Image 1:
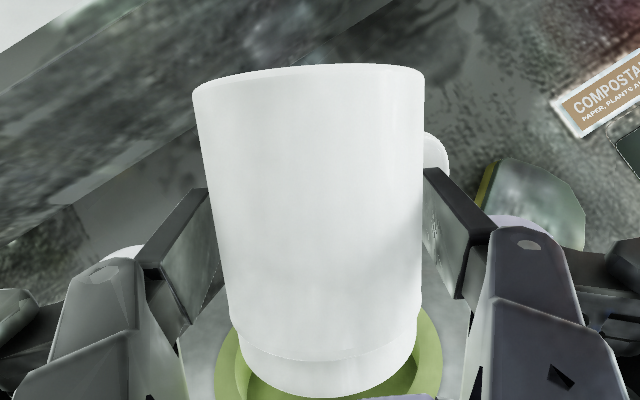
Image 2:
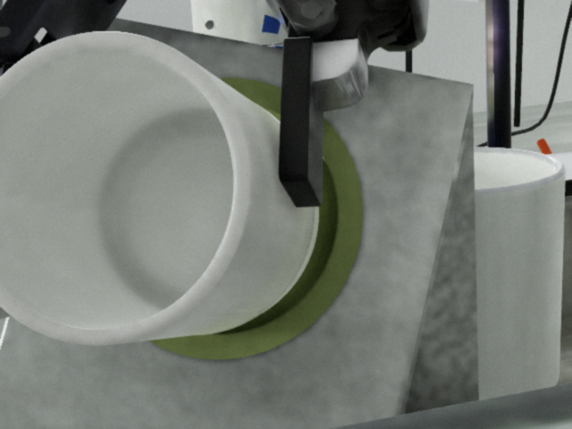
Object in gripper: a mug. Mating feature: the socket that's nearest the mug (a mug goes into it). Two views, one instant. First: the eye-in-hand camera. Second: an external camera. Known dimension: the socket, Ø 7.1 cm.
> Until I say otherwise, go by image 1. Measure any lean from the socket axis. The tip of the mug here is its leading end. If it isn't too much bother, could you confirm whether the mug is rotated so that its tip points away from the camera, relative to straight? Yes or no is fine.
No
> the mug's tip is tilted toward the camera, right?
yes
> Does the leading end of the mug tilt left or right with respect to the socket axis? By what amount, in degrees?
left, 4.4°
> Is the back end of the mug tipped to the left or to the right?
right
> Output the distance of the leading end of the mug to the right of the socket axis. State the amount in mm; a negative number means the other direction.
2
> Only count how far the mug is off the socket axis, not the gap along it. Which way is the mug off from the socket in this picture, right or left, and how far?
Right, 2 mm
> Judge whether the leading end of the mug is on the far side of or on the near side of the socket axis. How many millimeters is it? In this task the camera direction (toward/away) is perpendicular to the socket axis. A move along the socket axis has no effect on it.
far side, 1 mm
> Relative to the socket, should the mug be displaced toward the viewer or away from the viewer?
Toward the viewer
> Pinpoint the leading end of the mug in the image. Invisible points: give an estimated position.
[327, 322]
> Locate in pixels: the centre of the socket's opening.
[325, 337]
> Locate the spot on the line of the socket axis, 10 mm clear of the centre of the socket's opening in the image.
[321, 317]
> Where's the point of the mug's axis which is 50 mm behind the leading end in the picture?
[317, 199]
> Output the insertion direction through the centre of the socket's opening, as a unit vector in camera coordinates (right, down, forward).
[0.14, 0.93, 0.34]
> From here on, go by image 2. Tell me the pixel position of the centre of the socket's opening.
[220, 215]
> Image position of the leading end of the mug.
[209, 214]
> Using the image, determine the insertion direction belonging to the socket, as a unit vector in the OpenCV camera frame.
[0.16, 0.17, 0.97]
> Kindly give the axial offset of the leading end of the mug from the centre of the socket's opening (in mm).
6 mm
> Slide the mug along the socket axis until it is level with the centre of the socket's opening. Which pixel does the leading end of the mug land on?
[214, 218]
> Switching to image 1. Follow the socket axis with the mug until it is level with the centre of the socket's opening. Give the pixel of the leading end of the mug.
[329, 335]
